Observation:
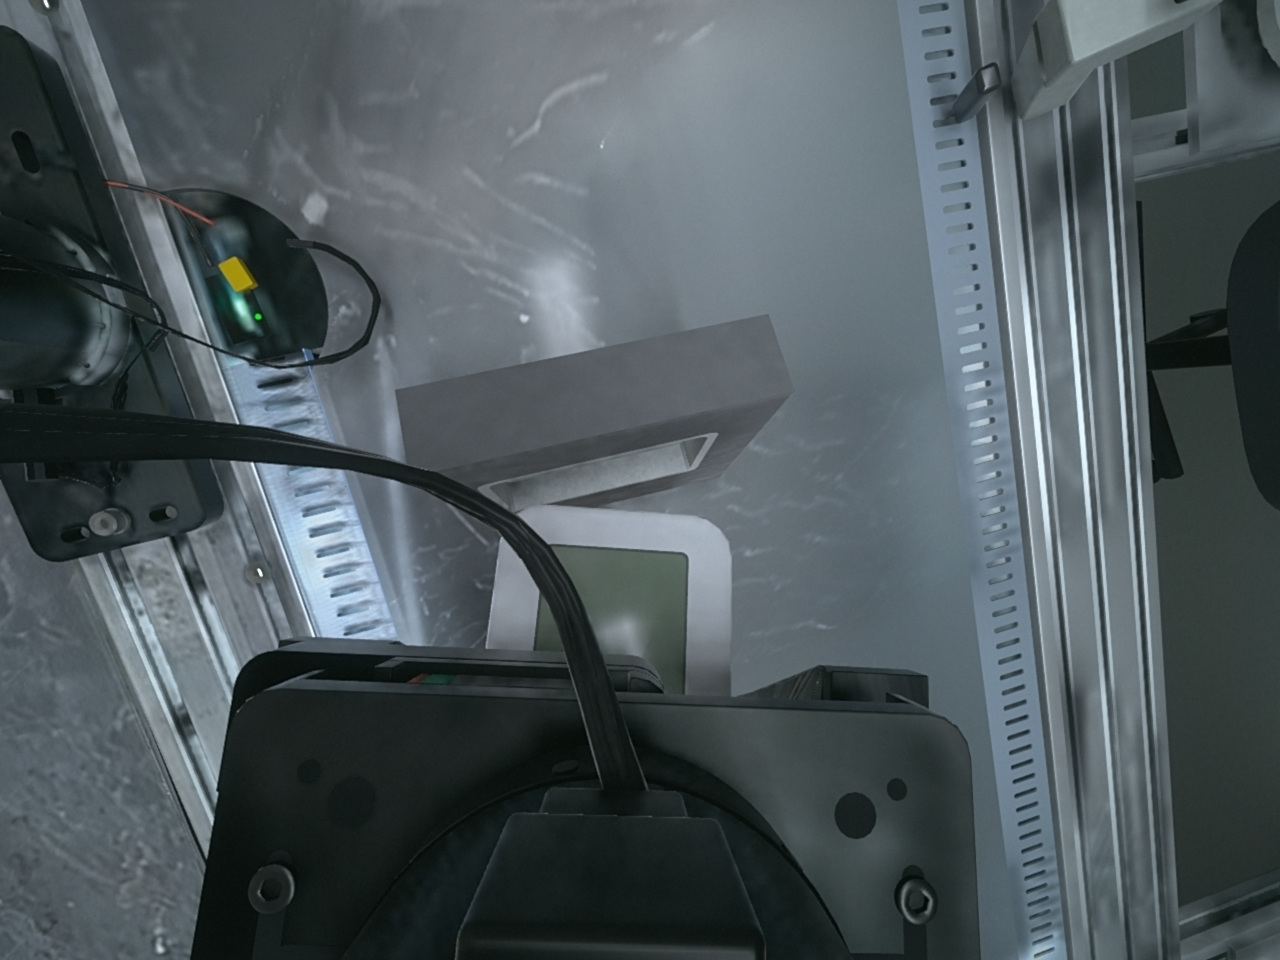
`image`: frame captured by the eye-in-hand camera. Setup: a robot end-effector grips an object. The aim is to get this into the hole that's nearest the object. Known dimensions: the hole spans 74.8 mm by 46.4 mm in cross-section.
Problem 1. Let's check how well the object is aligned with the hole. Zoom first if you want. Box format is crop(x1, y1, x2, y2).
crop(370, 300, 830, 760)
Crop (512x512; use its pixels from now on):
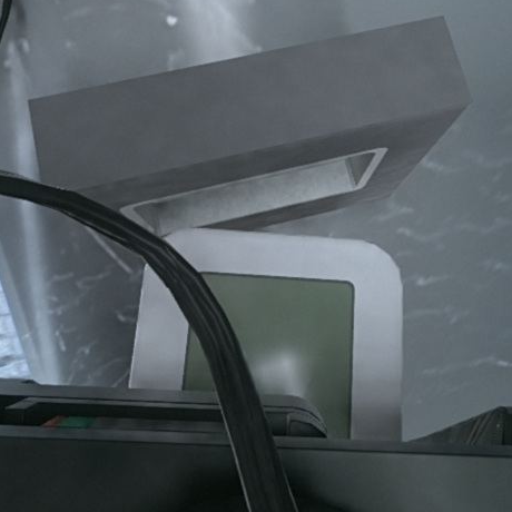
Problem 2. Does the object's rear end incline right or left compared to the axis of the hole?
Left
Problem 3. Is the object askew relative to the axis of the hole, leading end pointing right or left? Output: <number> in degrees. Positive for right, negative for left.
17
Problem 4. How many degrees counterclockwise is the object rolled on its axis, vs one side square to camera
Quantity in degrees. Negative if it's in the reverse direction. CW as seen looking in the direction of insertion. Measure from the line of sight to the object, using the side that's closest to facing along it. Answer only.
-1
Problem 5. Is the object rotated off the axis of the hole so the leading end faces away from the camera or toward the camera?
Away
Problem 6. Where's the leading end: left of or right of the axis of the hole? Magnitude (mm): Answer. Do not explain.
Right, 1.9 mm
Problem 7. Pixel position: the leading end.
[276, 247]
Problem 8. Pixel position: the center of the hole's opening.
[258, 196]
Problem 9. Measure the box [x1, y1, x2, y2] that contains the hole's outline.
[130, 150, 377, 235]
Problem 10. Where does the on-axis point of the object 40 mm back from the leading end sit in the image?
[267, 374]
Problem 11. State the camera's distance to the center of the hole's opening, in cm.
19.2 cm
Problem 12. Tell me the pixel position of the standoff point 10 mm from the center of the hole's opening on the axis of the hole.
[265, 225]
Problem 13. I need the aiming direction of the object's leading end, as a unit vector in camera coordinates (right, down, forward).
[0.05, -0.96, 0.29]
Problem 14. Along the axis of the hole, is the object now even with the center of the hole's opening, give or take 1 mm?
No
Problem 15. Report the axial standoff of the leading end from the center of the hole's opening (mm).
18.0 mm
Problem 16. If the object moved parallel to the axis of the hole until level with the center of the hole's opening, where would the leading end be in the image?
[263, 195]
